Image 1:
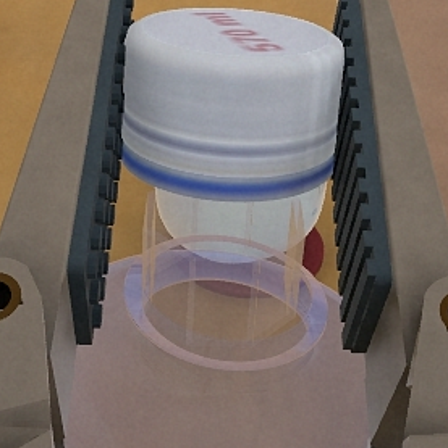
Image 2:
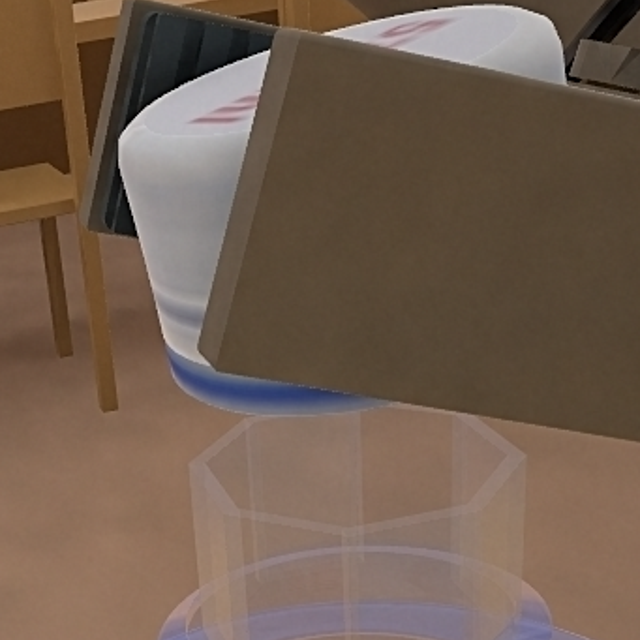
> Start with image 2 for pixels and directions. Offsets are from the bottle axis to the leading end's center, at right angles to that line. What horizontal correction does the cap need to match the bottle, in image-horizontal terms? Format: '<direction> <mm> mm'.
left 1.9 mm
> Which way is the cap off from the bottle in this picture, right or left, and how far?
Right, 1.9 mm
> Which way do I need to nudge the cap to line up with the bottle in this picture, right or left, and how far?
Left, 1.9 mm
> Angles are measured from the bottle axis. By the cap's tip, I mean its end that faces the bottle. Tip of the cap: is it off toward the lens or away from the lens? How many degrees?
Away from the lens, 3°
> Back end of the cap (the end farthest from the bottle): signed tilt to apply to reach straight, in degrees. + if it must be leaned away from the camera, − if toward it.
3°
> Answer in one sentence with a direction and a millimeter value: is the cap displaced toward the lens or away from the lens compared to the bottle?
It is displaced 0.8 mm away from the lens.
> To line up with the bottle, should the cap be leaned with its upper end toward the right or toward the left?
Its upper end should be leaned toward the right.
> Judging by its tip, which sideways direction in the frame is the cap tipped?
Right
